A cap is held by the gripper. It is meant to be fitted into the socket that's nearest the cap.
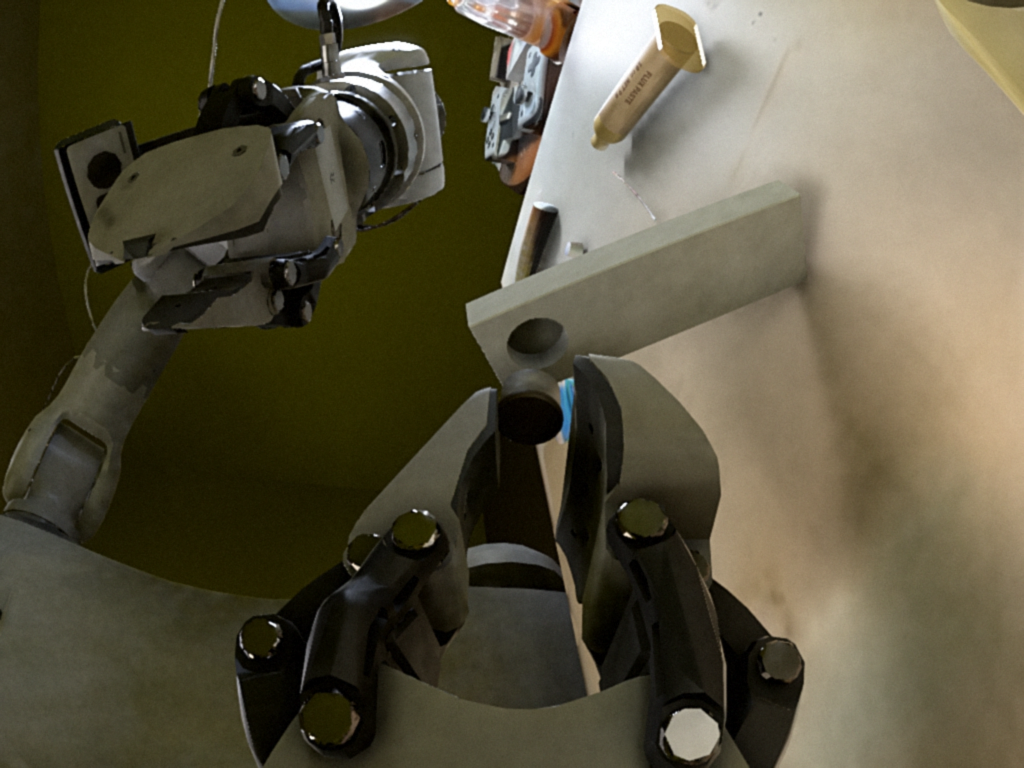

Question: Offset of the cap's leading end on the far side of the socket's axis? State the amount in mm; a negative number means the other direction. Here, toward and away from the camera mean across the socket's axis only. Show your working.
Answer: Leading end at (530, 392), socket at (537, 344)
Gap along the axis ≈ 8.4 mm
Pushed straight in, it lands at (525, 372)
Its miss has a component of 23.7 px to the far side
Scale that way ≈ 3.05 px/mm
Offset = 23.7 / 3.05 = 7.8 mm
=> 7.8

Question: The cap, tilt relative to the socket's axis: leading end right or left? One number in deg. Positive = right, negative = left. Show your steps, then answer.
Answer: Leading end at (530, 392)
10 mm back along its center line: (528, 419)
If it were straight, that would be at (537, 419)
The difference has a component of 8.3 px left
At about 4.22 px/mm, that's 8.3 / 4.22 = 2.0 mm
Its rear end leans asin(2.0 / 10) = 12° that way, so its leading end points right
=> 12

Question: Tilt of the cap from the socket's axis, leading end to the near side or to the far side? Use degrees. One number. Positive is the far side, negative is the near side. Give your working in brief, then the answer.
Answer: Leading end at (530, 392)
10 mm back along its center line: (528, 419)
If it were straight, that would be at (537, 419)
The difference has a component of 2.2 px to the near side
At about 3.03 px/mm, that's 2.2 / 3.03 = 0.7 mm
Its rear end leans asin(0.7 / 10) = 4° that way, so its leading end points to the far side
=> 4
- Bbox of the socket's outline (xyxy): [506, 317, 568, 369]
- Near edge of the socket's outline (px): (531, 318)
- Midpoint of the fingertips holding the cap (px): (531, 400)
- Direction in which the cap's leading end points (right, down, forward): [0.07, -0.61, 0.79]
